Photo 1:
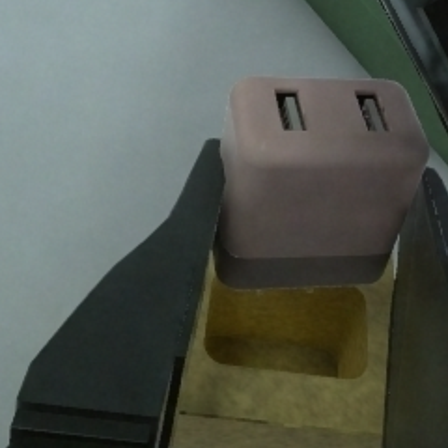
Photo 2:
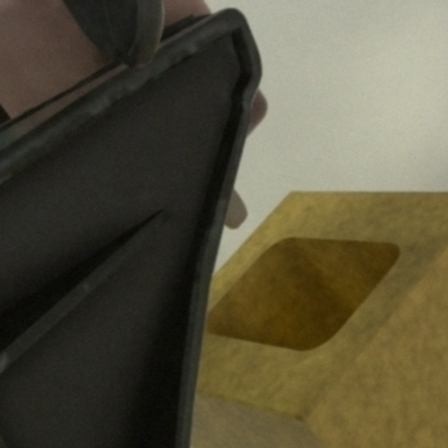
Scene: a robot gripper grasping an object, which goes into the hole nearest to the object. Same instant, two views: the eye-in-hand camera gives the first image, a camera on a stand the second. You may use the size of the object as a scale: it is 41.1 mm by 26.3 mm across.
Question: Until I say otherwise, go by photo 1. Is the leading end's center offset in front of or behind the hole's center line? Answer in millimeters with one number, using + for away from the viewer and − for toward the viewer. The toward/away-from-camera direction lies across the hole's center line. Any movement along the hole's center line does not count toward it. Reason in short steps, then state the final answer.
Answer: Photo 1: leading end at [283, 287], hole at [288, 321]
Photo 2: leading end at [219, 226], hole at [296, 289]
Let g be the gap along the axis, d the offset away from photo 1's camera, and s the offset to the right in photo 1
s ≈ -4.0 mm
In photo 1 it looks 7.4 mm out along the axis: 0.54 g + 0.84 d + 0.01 s = 7.4
In photo 2 it looks 19.1 mm out along the axis: 0.89 g + 0.1 d - 0.44 s = 19.1
Solving: g = 19.9 mm, d = -4.0 mm
Answer: -4.0
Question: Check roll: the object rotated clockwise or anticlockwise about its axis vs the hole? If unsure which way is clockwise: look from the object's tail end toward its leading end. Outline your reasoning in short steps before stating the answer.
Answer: Across its leading end, its midline runs from [255, 288] to [309, 286]
Matched to the hole, that would run from [255, 284] to [310, 291]
So it's rolled about 11° anticlockwise
Answer: anticlockwise
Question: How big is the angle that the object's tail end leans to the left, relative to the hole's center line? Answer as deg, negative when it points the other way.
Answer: 1
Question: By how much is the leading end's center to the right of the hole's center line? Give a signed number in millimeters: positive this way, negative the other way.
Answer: -4.0
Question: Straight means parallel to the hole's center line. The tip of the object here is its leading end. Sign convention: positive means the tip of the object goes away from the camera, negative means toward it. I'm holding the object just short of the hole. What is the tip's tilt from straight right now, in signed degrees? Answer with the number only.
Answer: -3
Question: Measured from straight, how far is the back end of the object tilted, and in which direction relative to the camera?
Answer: 3°, away from the camera
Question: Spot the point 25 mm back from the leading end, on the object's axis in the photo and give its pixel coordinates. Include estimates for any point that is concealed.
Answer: [300, 223]
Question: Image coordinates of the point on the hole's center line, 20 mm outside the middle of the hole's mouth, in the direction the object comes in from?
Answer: [302, 279]
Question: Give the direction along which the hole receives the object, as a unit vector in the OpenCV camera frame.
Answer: [-0.19, 0.74, 0.65]
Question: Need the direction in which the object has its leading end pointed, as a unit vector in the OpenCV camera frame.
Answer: [-0.19, 0.77, 0.61]
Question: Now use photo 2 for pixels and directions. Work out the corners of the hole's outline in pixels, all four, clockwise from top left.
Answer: [277, 236], [411, 243], [319, 354], [192, 330]
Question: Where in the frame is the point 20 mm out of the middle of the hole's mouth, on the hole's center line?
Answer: [241, 216]
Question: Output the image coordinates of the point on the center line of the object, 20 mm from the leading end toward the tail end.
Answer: [163, 145]
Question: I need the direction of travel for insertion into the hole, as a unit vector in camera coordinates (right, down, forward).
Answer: [0.53, 0.70, 0.47]
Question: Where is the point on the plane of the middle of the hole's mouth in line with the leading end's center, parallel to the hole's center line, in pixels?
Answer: [273, 298]
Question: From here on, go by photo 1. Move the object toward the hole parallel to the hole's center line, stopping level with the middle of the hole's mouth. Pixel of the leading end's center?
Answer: [270, 328]
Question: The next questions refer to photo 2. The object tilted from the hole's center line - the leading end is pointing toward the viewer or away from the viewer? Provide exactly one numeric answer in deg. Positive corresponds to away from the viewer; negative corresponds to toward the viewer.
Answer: -2
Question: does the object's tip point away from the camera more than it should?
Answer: no
